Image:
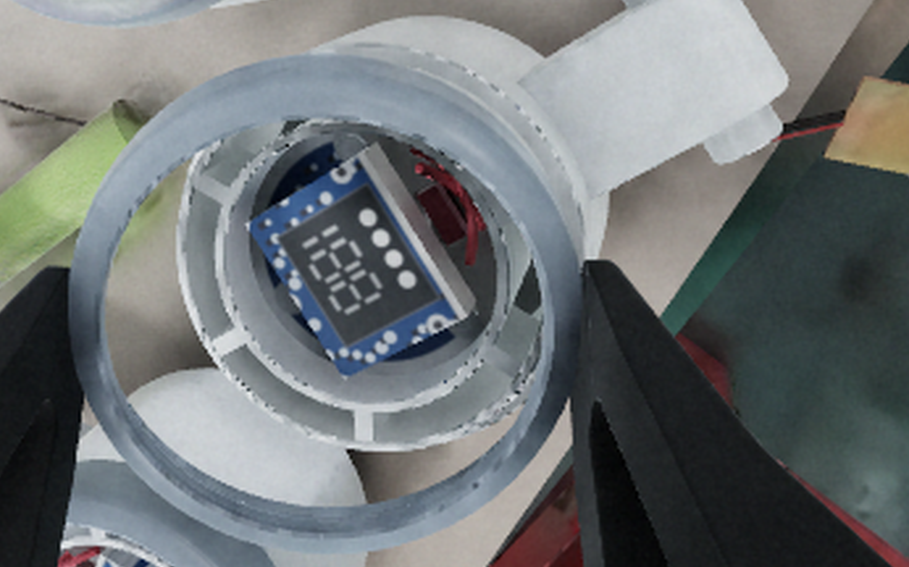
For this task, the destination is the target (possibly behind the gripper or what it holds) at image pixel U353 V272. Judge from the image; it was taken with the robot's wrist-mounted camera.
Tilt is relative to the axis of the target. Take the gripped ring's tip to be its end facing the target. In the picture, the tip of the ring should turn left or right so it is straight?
right
